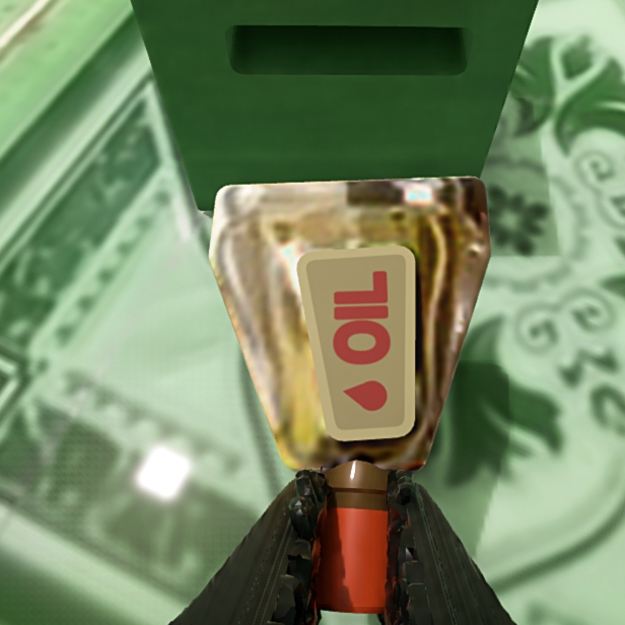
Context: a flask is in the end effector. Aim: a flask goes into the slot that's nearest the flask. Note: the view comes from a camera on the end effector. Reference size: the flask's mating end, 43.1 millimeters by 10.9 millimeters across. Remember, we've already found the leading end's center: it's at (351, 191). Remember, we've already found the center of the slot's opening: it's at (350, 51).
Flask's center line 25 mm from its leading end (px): (356, 341)
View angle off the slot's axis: 45.9°
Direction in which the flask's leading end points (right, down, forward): [-0.04, -0.91, 0.40]
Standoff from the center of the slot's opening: 3.1 cm
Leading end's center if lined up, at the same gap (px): (354, 193)
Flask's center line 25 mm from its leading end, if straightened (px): (355, 336)
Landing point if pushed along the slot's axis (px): (347, 49)
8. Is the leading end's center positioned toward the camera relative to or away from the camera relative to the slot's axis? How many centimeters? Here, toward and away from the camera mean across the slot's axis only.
0.1 cm toward
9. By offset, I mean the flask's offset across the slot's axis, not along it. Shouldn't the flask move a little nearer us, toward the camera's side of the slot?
No
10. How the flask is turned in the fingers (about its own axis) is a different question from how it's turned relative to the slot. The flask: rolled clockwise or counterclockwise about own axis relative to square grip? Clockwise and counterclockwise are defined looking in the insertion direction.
Counterclockwise
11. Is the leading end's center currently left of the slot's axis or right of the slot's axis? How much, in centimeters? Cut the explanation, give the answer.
0.0 cm
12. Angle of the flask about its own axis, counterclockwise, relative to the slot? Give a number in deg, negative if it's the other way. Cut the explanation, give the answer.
+3.5
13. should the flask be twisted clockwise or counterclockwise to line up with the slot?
clockwise
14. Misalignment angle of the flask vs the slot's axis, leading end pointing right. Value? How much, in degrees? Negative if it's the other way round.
-0.1
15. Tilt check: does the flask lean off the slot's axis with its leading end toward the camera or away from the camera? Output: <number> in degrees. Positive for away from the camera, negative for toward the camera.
-5.4
